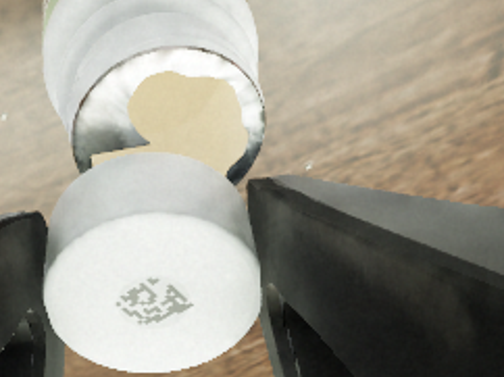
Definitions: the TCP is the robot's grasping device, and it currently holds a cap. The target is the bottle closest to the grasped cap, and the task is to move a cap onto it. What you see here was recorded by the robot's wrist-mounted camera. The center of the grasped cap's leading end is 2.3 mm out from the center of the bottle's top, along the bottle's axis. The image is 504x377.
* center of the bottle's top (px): x=169, y=142
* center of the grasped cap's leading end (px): x=149, y=239
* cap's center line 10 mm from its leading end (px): x=152, y=292
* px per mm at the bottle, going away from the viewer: 7.3
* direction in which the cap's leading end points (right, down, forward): [-0.02, -0.66, 0.75]
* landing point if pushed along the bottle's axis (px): x=147, y=227
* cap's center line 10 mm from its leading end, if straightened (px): x=159, y=297
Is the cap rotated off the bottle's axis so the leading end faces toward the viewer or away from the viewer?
away
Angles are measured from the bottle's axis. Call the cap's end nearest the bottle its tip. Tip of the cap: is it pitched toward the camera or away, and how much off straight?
Away, 5°
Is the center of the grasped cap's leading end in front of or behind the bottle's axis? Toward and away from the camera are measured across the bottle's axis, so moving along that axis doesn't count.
behind
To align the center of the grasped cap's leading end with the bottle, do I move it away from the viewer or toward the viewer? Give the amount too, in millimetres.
toward, 12 mm
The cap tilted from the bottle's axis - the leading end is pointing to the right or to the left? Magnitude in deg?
right, 3°
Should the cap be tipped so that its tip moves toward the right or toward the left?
Its tip should move toward the left.
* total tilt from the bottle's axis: 6°
